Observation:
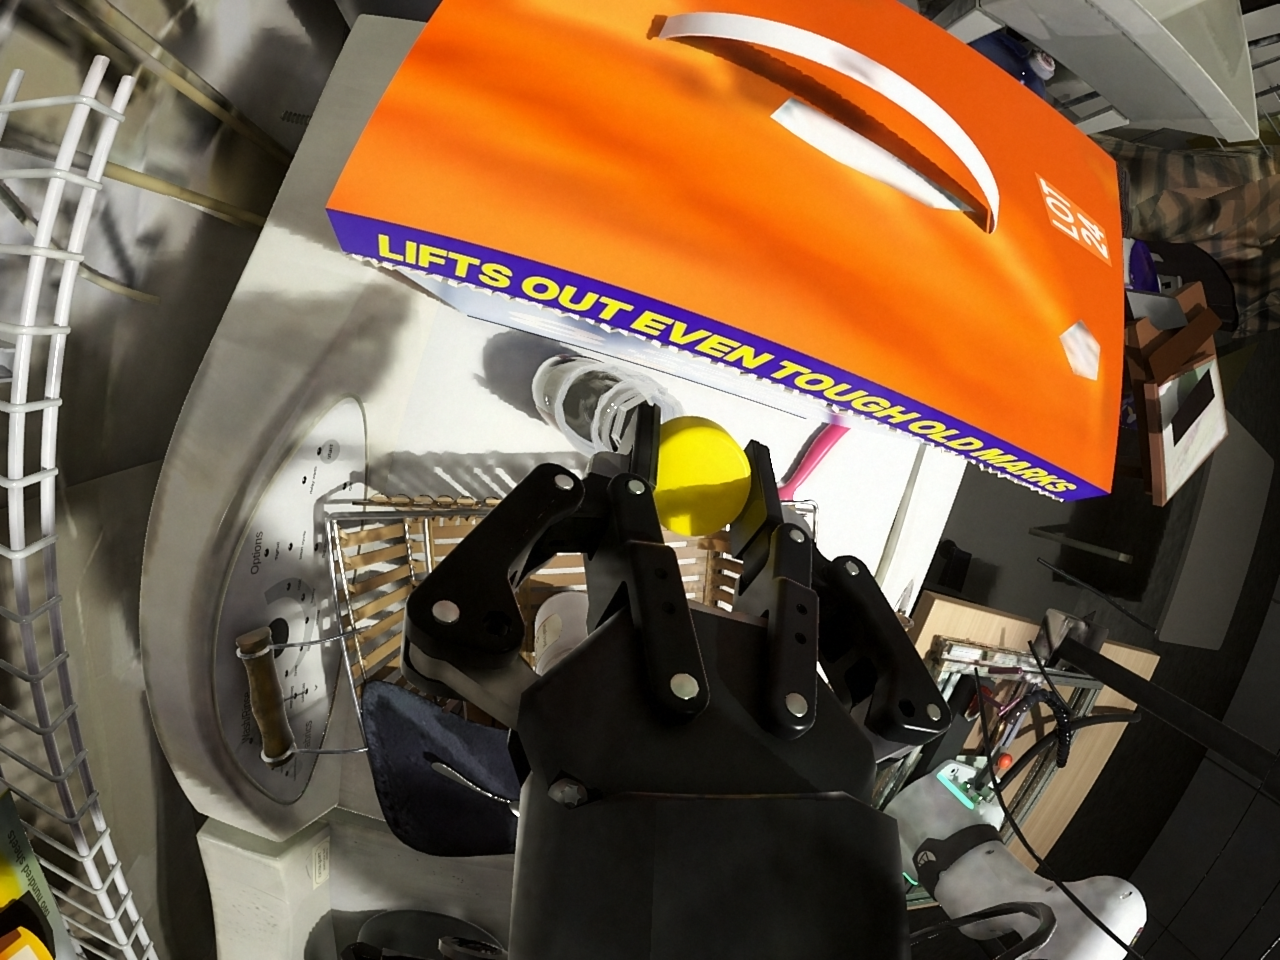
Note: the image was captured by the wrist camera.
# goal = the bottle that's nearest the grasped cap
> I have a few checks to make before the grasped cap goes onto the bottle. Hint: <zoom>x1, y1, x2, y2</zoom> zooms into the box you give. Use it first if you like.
<zoom>590, 340, 810, 560</zoom>
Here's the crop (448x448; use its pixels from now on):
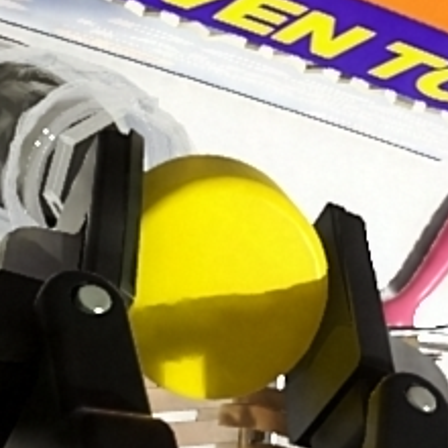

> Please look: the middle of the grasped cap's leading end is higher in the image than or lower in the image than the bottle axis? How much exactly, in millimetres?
lower, 8.6 mm

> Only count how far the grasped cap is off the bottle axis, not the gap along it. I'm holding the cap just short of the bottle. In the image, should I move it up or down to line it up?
up

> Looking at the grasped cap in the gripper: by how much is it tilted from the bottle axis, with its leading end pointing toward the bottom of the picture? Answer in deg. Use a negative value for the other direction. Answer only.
-6.7

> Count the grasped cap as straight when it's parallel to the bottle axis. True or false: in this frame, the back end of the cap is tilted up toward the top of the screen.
False

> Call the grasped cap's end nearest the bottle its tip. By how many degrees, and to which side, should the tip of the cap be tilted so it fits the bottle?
3.2° to the left

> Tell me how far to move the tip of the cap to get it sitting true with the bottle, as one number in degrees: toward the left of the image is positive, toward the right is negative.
3.2°

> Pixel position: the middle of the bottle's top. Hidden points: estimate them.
(132, 189)

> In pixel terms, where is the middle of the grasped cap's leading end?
(202, 263)

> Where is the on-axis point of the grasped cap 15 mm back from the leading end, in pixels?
(221, 291)

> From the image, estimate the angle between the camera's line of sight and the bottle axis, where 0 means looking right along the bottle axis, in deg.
12.7 degrees

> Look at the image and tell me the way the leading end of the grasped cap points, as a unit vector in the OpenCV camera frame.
[-0.11, -0.30, 0.95]

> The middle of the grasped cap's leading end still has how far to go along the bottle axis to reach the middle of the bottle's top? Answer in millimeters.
Hard to tell when looking along the axis: roughly 26 to 49 mm. A side view would settle it.

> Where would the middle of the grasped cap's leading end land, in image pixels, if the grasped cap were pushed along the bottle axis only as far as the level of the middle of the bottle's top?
(160, 234)
